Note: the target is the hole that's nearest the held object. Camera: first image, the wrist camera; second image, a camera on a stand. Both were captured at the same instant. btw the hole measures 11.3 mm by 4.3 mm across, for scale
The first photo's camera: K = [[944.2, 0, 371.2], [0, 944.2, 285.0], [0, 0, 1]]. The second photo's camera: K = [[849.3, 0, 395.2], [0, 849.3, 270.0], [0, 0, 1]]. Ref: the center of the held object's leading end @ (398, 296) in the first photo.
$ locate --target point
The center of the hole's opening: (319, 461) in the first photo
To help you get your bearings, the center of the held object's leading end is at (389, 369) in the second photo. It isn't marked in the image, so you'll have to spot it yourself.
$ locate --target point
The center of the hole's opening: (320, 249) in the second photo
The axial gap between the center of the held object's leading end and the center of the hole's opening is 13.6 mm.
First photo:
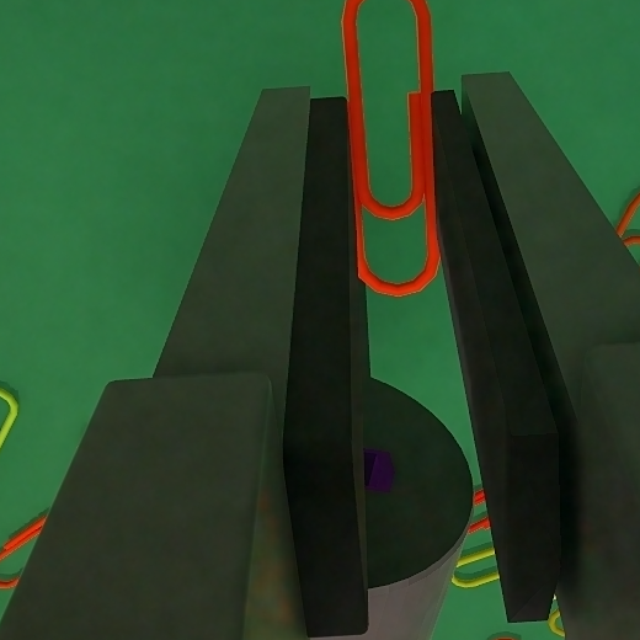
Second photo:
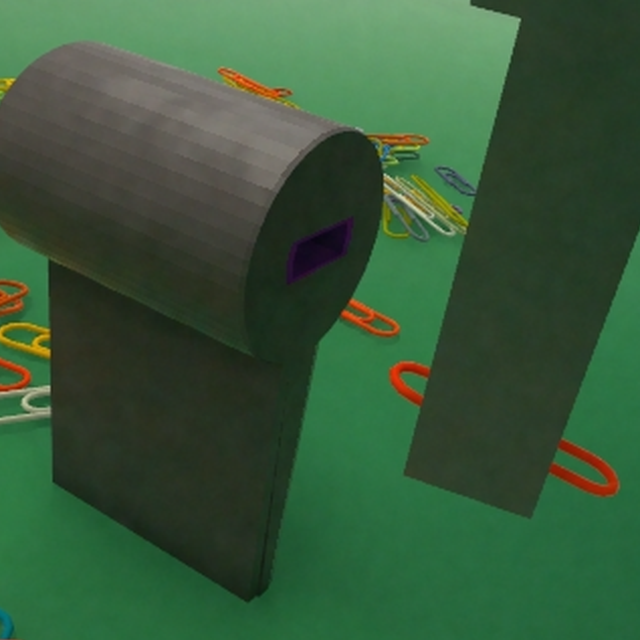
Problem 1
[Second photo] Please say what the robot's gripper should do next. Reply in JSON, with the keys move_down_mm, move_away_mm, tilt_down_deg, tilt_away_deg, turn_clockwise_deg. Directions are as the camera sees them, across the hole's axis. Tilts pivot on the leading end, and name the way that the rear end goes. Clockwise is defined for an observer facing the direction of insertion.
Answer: {"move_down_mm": -9.3, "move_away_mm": 0.1, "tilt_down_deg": -3, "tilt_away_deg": -19, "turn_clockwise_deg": -6}
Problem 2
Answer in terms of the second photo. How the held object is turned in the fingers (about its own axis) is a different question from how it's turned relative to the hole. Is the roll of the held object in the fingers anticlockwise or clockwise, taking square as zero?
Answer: clockwise
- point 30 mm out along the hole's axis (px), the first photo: (381, 163)
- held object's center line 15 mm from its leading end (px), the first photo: (387, 131)
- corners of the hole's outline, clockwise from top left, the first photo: (259, 436), (381, 454), (380, 487), (253, 469)
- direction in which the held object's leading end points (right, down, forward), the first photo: [0.07, 0.93, 0.35]
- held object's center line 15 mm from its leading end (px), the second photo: (512, 431)
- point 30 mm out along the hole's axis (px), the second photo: (561, 347)
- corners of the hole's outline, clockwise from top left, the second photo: (295, 245), (349, 221), (343, 253), (290, 280)
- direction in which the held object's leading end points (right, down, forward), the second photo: [-0.89, -0.44, 0.06]
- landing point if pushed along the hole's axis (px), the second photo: (288, 323)
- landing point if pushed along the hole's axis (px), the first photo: (371, 411)
